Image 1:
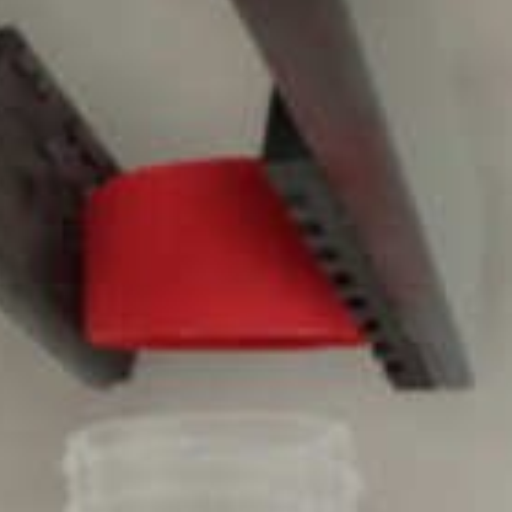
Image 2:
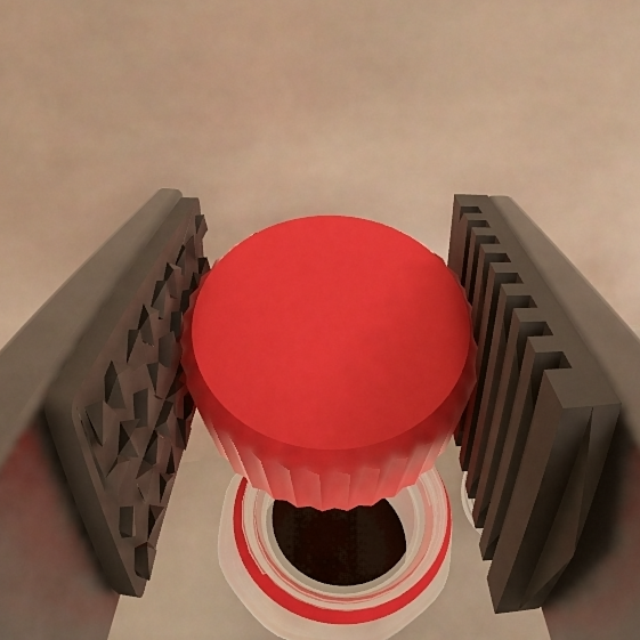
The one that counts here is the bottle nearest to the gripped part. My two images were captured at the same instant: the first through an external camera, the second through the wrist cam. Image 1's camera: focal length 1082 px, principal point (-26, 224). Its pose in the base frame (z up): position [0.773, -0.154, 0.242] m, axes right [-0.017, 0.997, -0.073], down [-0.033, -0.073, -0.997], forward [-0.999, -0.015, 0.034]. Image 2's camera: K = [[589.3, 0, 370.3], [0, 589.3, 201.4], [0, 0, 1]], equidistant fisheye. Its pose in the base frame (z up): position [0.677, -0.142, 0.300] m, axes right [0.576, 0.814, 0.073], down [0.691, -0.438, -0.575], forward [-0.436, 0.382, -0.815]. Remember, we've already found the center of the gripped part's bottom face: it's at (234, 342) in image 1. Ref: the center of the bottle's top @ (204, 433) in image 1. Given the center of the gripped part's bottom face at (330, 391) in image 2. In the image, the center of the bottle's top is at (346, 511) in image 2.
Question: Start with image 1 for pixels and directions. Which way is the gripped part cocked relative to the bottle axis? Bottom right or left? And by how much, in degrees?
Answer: 3° left
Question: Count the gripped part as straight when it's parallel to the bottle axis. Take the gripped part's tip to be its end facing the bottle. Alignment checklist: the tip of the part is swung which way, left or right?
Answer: left
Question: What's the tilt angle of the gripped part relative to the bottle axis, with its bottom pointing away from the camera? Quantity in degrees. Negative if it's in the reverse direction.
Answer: -9
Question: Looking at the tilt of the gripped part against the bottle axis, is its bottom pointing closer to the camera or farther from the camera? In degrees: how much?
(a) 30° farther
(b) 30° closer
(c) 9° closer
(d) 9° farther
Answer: c
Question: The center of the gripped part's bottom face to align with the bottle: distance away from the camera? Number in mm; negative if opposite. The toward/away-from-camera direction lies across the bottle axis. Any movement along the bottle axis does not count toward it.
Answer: -13
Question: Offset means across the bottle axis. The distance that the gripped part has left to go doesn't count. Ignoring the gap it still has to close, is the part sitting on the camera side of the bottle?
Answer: No
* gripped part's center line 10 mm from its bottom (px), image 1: (231, 246)
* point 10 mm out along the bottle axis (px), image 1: (195, 323)
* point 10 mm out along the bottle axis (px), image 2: (349, 503)
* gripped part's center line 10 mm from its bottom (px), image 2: (330, 350)
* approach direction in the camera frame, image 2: [-0.07, 0.57, 0.82]
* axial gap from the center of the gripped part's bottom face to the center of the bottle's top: 7 mm
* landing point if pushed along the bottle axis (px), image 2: (330, 406)
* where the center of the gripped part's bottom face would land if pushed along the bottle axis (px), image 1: (240, 409)
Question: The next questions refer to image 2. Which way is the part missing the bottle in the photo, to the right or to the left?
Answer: It's missing it to the left.
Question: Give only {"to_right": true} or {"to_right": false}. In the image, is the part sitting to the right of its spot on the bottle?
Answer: {"to_right": false}
